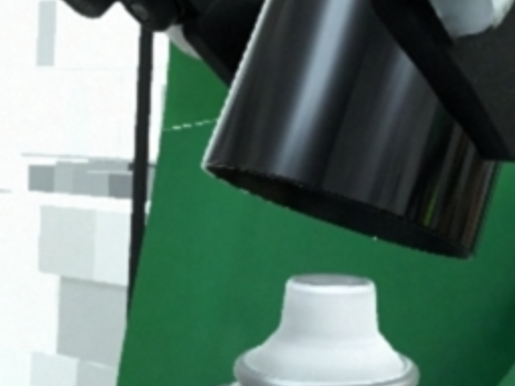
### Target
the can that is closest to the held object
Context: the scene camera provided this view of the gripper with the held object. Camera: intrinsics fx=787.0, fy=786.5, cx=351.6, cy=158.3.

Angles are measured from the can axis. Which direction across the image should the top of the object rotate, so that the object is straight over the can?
Left

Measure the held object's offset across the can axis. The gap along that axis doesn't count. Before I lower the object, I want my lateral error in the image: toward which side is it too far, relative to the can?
The right.

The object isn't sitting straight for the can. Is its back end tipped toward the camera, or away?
Away

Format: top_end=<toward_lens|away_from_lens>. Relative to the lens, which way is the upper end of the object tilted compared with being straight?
top_end=away_from_lens

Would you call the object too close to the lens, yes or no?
No

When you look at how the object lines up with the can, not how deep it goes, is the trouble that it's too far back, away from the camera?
Yes
